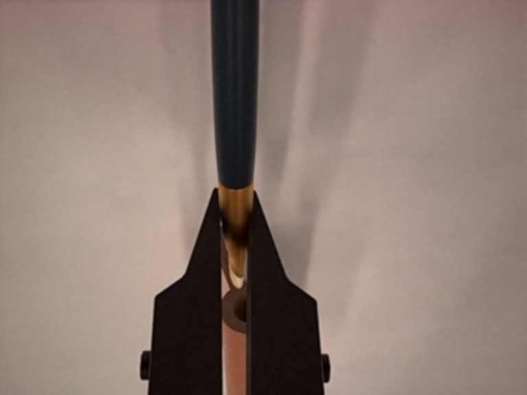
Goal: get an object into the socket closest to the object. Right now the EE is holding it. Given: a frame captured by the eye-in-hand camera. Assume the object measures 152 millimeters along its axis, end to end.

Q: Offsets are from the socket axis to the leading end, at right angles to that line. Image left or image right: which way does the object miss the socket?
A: Image left

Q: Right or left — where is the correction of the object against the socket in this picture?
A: Right

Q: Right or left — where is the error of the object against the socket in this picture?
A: Left

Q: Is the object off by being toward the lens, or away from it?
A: Away from the lens, 4.2 mm.

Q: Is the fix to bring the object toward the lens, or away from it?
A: Toward the lens, 4.2 mm.

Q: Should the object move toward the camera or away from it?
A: toward
